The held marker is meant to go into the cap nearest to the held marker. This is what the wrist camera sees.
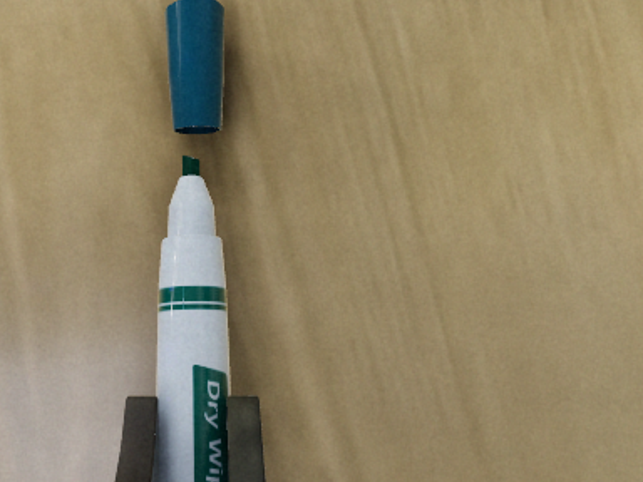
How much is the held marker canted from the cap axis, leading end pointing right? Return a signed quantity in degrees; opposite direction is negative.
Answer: 0.7

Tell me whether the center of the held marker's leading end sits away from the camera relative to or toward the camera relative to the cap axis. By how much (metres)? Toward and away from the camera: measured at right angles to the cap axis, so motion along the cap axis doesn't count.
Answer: Hard to tell from this view: probably between 0.0140 m toward and 0.0010 m toward. I'd look again from closer, or from another side.

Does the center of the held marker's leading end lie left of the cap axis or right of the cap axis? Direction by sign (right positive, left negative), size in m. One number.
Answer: -0.0025

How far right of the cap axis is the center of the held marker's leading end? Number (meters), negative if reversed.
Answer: -0.0025

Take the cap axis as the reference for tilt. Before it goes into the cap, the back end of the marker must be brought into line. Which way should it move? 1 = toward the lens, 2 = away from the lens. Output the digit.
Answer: 2

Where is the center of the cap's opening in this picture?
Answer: (197, 130)

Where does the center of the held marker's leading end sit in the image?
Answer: (189, 154)

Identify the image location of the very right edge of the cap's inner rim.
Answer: (220, 129)

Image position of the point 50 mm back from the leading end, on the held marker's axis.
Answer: (190, 342)

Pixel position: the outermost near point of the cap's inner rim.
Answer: (197, 126)

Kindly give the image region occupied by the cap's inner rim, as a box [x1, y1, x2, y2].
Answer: [174, 126, 219, 134]

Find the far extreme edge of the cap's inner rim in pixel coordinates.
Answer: (197, 134)

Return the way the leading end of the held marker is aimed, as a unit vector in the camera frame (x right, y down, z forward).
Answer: [-0.01, -0.95, 0.30]

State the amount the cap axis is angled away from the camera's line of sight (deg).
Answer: 80.2°

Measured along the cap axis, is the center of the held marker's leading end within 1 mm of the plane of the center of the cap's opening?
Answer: No

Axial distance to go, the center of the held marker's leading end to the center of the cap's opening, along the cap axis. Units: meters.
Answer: 0.0074 m

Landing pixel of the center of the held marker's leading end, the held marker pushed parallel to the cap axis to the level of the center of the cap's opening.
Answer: (188, 127)
